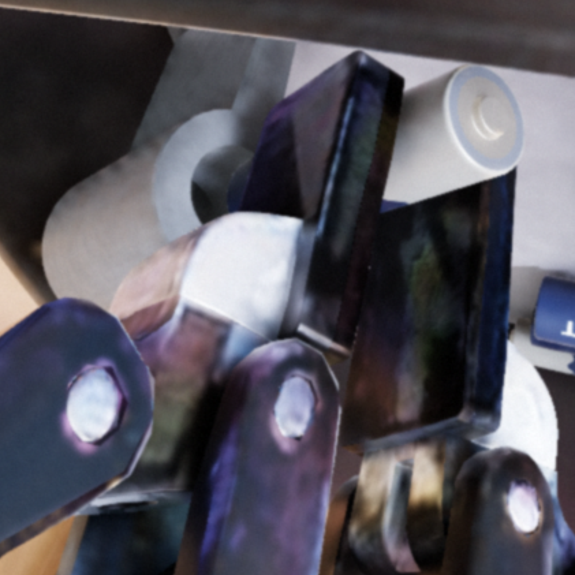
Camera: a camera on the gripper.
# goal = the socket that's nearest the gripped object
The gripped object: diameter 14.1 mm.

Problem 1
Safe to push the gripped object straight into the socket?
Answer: No. Shift the gripped object 3.1 mm up in the image and 3.9 mm toward the camera. Then push it straight in.
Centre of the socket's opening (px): (234, 192)
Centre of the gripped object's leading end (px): (264, 201)
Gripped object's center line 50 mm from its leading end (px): (492, 115)
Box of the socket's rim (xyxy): [190, 145, 275, 242]
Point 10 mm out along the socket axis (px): (270, 176)

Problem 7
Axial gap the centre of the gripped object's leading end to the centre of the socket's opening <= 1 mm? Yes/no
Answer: Yes
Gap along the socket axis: 0.9 mm
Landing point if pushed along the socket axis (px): (261, 203)
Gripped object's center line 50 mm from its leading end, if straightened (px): (487, 106)
